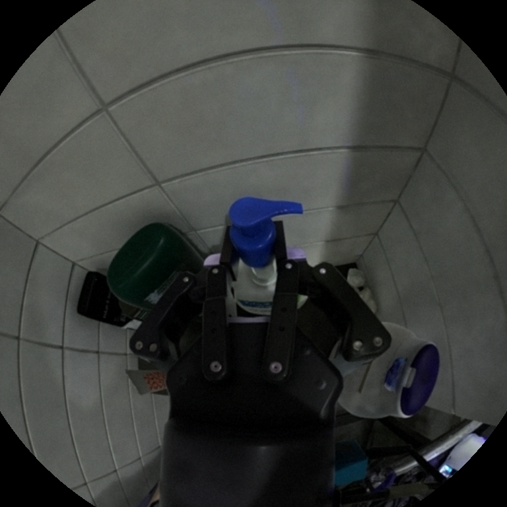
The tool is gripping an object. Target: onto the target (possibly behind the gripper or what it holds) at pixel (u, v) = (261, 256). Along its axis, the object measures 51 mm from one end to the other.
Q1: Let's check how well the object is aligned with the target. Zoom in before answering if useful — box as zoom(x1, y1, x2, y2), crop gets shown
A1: zoom(210, 190, 320, 300)
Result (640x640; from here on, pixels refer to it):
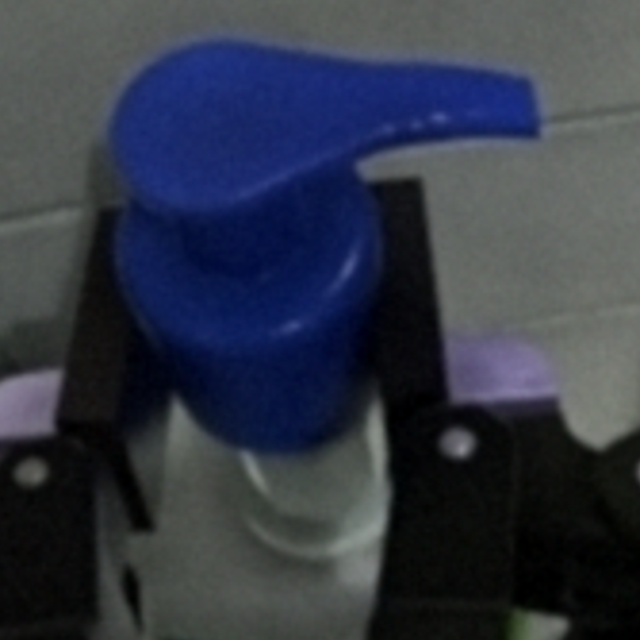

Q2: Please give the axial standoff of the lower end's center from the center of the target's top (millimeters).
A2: 25.2 mm

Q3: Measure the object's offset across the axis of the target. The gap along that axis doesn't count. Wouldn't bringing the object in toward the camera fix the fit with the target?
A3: No

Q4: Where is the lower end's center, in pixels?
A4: (279, 347)

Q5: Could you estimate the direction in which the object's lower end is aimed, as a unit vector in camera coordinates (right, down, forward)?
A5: [0.15, 0.41, 0.90]

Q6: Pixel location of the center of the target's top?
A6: (296, 389)

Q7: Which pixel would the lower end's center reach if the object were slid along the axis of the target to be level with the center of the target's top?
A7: (303, 419)

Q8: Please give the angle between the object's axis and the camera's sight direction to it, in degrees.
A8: 26°

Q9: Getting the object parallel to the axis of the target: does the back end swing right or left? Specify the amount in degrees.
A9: left, 1°
